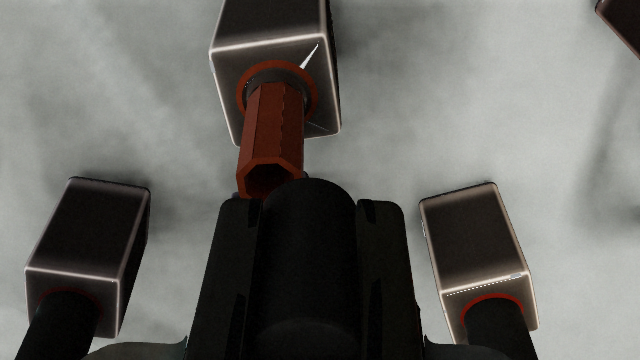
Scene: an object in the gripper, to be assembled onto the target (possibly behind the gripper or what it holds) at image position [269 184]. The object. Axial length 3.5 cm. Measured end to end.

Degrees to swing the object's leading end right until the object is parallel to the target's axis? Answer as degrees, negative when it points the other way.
-1

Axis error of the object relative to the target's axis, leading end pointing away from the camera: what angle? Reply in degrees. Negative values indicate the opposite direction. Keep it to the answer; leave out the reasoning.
7

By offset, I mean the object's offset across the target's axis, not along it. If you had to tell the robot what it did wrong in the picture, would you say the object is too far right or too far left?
I'd say it's too far right.

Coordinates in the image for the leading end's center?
(309, 219)

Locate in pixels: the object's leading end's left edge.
(259, 217)

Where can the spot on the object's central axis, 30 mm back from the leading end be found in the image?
(308, 344)

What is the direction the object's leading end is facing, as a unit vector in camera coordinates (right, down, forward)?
[-0.01, -0.49, 0.87]

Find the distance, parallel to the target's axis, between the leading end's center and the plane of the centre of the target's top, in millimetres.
10.1 mm

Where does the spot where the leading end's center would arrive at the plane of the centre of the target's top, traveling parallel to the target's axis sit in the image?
(309, 184)
